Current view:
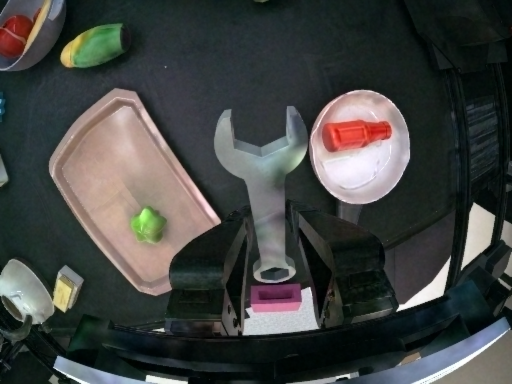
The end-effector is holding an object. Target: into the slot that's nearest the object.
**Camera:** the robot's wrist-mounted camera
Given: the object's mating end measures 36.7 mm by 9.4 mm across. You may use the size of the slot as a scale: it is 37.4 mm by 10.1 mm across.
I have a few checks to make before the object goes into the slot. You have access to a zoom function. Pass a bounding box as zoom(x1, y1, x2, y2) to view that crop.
zoom(210, 150, 390, 330)
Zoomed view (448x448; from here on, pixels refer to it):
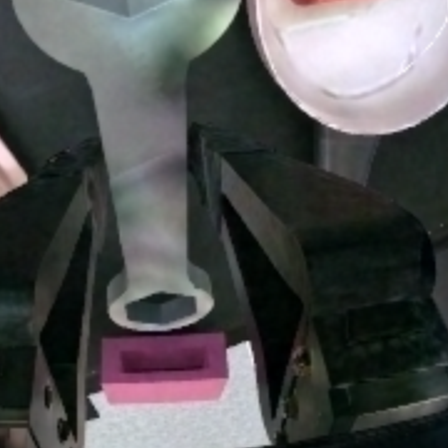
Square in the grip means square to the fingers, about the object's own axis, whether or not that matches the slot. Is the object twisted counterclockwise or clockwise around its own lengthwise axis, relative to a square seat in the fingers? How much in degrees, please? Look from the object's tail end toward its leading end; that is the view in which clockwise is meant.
Counterclockwise, 1 deg
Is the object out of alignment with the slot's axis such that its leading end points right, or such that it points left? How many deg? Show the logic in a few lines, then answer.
Leading end at [162, 319]
50 mm back along its center line: [156, 252]
If it were straight, that would be at [162, 264]
The difference has a component of 6.2 px left
At about 3.27 px/mm, that's 6.2 / 3.27 = 1.9 mm
Its tail end leans asin(1.9 / 50) = 2° that way, so its leading end points right
So: Right, 2 deg
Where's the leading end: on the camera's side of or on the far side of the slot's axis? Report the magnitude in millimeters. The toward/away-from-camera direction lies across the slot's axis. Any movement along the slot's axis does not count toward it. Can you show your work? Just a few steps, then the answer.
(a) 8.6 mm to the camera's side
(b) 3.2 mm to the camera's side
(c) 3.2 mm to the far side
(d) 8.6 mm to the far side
Leading end at [162, 319], slot at [164, 360]
Gap along the axis ≈ 27.7 mm
Pushed straight in, it lands at [161, 341]
Its miss has a component of 19.0 px away from the camera
Scale that way ≈ 2.22 px/mm
Offset = 19.0 / 2.22 = 8.6 mm
So: d
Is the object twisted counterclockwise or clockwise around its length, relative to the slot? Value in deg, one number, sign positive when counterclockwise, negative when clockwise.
3
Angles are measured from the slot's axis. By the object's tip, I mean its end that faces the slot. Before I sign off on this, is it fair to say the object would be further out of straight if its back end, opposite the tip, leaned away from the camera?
Yes
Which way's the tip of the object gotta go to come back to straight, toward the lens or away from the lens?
Away
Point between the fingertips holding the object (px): [142, 139]
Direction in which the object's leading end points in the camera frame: [0.10, 0.72, 0.69]
